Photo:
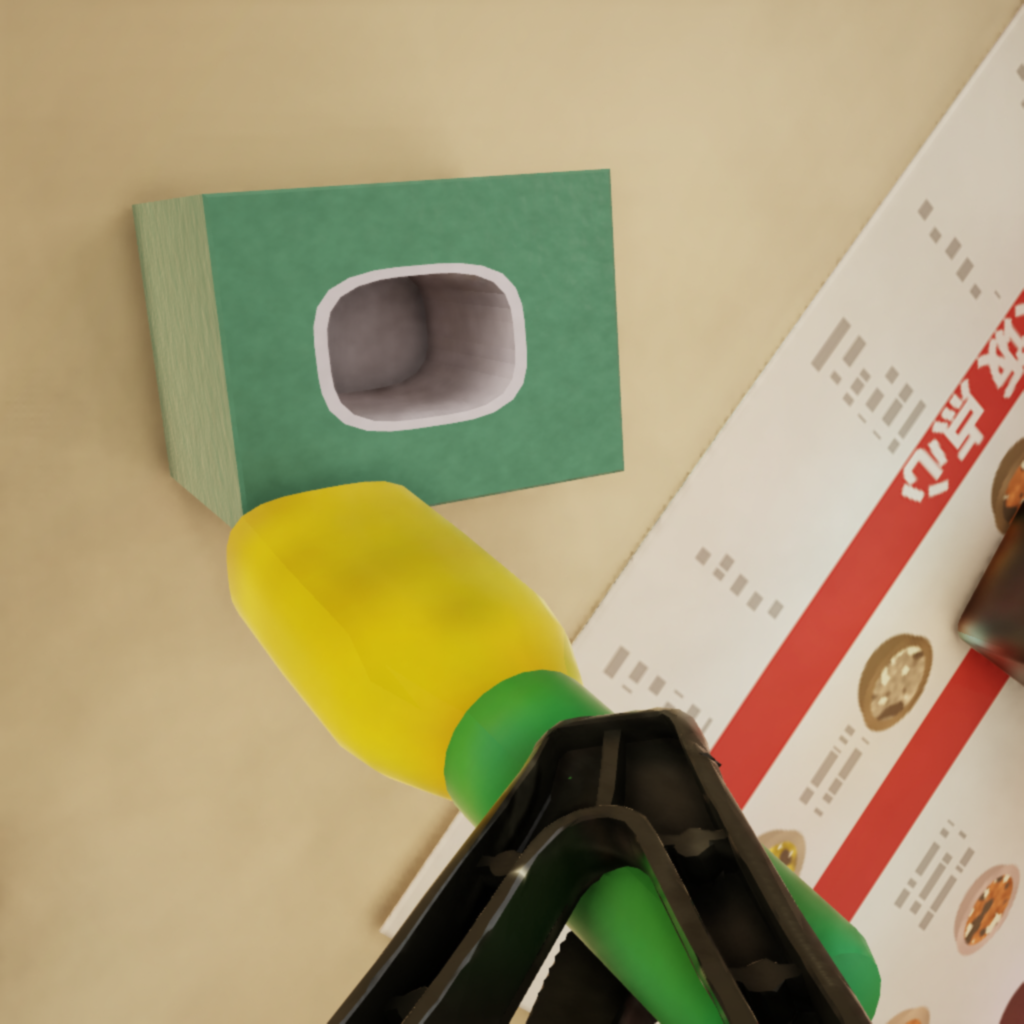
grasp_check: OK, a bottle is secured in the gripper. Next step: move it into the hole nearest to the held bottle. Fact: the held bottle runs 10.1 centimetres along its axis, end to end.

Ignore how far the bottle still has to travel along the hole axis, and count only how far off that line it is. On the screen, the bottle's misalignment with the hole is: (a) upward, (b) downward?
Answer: (b) downward

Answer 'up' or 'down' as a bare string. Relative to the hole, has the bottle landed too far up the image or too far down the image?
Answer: down

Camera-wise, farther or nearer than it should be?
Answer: Nearer

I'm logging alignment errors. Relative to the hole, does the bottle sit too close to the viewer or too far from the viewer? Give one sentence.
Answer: It sits too close to the viewer.

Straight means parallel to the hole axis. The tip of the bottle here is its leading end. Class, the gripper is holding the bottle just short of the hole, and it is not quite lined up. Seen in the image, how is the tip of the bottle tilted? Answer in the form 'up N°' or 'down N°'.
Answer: up 8°

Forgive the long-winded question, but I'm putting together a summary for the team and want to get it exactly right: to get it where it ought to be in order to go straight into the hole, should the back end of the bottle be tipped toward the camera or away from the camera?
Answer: Toward
